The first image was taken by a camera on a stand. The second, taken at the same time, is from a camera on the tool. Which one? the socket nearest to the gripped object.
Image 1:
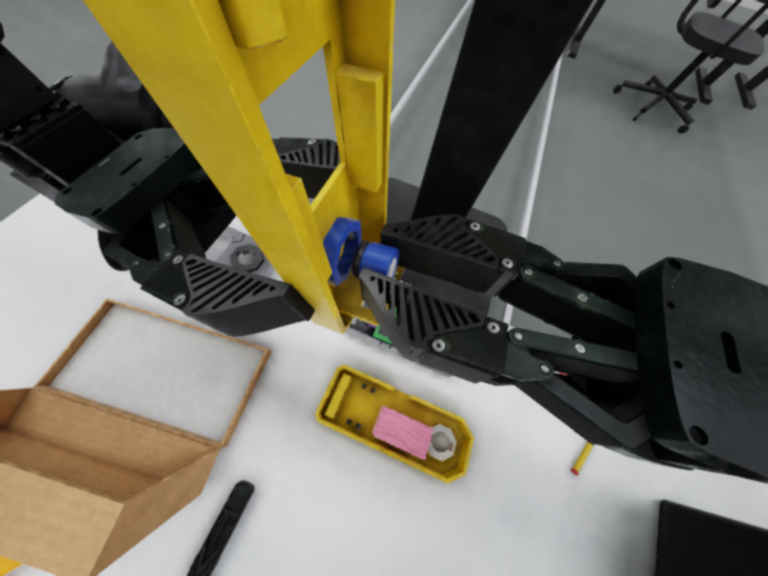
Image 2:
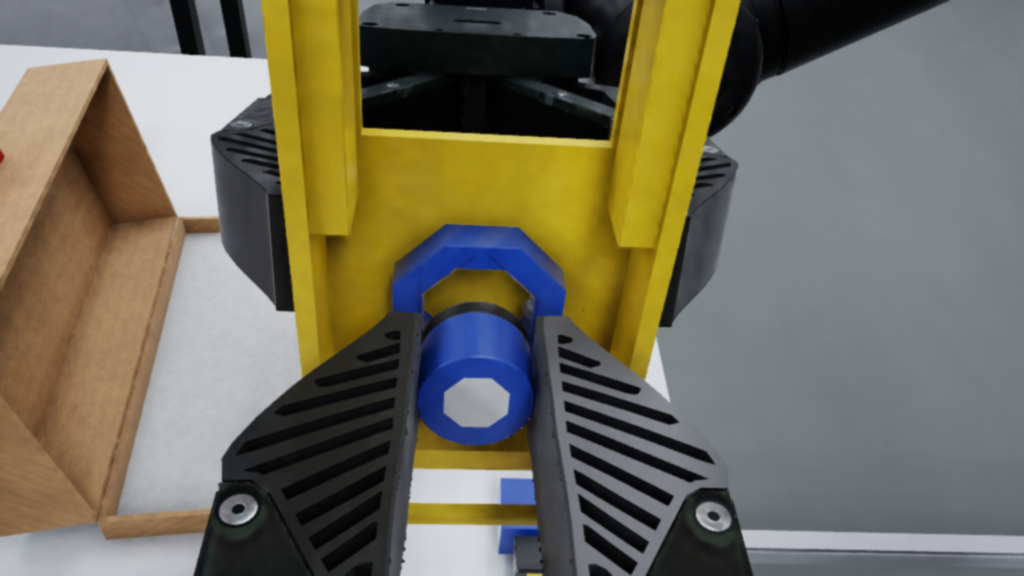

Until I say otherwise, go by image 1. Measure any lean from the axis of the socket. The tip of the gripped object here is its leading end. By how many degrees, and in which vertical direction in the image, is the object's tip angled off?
2° down
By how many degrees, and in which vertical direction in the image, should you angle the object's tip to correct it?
2° up
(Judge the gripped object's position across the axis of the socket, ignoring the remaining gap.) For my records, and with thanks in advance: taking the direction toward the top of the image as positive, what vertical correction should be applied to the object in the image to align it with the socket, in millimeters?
+0.7 mm
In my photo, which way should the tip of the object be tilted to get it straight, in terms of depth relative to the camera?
Toward the camera
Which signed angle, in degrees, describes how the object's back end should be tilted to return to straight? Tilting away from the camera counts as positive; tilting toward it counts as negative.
+4°
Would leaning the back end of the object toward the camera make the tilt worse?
Yes
